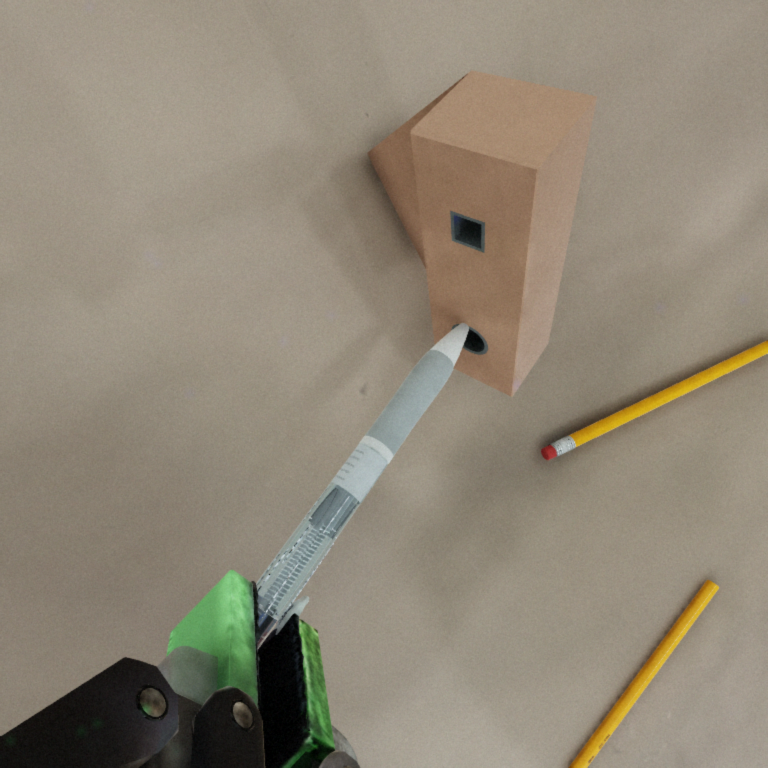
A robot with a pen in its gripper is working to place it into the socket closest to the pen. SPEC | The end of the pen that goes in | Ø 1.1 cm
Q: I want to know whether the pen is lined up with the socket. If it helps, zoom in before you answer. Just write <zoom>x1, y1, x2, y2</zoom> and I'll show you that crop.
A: <zoom>380, 260, 540, 420</zoom>
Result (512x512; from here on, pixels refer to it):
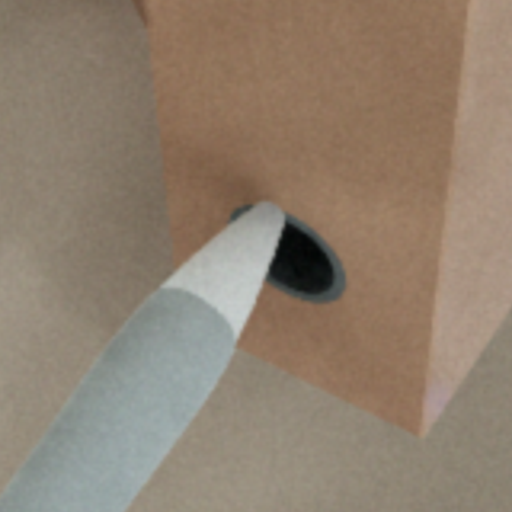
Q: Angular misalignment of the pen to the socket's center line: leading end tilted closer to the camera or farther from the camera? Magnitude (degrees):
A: 1° farther
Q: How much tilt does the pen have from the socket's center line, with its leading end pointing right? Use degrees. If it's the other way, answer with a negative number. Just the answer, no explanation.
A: -2
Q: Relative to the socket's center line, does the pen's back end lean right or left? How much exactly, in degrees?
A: 2° right
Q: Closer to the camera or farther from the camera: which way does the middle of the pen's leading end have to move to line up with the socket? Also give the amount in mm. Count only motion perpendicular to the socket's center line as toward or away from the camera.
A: 5.7 mm farther
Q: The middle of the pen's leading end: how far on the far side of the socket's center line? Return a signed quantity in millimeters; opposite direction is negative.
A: -5.7
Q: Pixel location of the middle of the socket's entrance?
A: (286, 254)
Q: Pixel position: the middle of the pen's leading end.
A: (271, 211)
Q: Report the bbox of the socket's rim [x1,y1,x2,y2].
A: [239, 214, 334, 293]
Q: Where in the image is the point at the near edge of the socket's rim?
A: (304, 231)
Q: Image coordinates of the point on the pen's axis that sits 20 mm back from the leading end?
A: (170, 352)
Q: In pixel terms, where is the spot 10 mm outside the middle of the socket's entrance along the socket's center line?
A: (236, 321)
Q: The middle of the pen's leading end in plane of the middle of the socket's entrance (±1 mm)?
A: yes
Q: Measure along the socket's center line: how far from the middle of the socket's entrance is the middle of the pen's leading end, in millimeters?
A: 0.3 mm
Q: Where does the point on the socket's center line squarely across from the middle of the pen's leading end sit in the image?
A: (285, 256)
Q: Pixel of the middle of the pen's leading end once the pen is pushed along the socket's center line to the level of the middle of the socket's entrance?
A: (273, 209)
